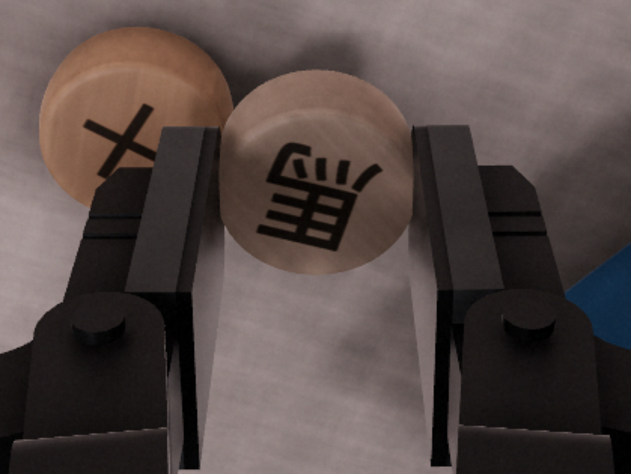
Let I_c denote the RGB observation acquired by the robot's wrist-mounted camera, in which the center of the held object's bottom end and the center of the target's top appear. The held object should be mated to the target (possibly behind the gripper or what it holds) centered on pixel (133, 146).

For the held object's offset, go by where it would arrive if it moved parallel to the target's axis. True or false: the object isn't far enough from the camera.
True
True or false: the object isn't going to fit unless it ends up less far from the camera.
False
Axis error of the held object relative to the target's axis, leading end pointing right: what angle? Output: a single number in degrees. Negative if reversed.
0
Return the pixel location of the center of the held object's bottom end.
(316, 149)
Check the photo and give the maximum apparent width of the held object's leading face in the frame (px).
193
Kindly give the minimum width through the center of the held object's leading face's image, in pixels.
162
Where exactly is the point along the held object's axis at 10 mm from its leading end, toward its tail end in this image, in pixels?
(316, 195)
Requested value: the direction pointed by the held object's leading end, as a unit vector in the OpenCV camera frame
[-0.03, -0.46, 0.89]
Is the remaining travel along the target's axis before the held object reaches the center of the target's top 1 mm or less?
No
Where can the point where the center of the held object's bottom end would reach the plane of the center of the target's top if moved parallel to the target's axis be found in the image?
(316, 136)
